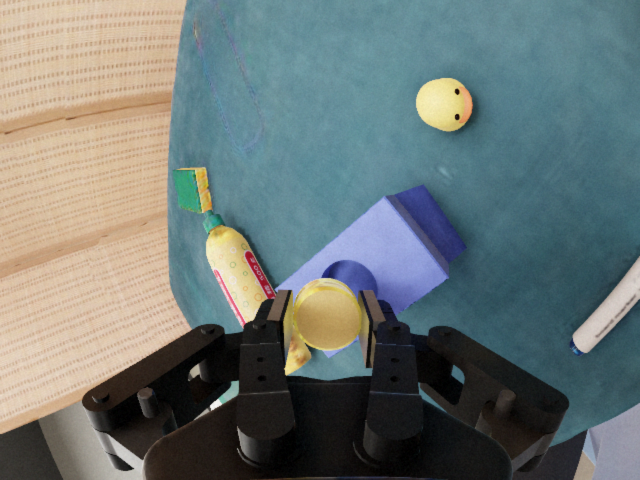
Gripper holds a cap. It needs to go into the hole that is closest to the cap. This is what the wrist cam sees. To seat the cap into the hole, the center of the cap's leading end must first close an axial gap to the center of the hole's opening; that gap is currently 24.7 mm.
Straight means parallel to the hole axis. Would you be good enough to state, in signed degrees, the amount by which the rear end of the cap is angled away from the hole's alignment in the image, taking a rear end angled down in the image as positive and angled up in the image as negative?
-8.7°
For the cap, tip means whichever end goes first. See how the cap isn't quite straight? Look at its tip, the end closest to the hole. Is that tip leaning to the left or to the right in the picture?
Left
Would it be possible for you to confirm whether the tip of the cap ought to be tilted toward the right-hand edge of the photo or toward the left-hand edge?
It ought to be tilted toward the right-hand edge.
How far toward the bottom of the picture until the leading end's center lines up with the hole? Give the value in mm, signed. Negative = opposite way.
-4.1
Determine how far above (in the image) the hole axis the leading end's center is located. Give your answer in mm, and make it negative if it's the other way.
-4.1
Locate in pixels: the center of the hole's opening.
(348, 288)
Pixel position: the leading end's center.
(325, 309)
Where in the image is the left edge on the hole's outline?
(319, 285)
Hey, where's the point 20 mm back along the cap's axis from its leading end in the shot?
(326, 318)
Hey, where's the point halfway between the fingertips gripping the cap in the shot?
(325, 313)
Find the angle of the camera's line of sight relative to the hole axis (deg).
23.8°
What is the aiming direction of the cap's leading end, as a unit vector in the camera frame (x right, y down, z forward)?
[0.00, -0.01, 1.00]
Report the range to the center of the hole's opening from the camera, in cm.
19.1 cm
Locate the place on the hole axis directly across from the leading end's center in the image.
(334, 302)
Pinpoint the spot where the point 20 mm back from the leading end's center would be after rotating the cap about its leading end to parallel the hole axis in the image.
(310, 323)
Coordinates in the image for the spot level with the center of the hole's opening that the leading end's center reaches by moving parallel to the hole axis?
(340, 294)
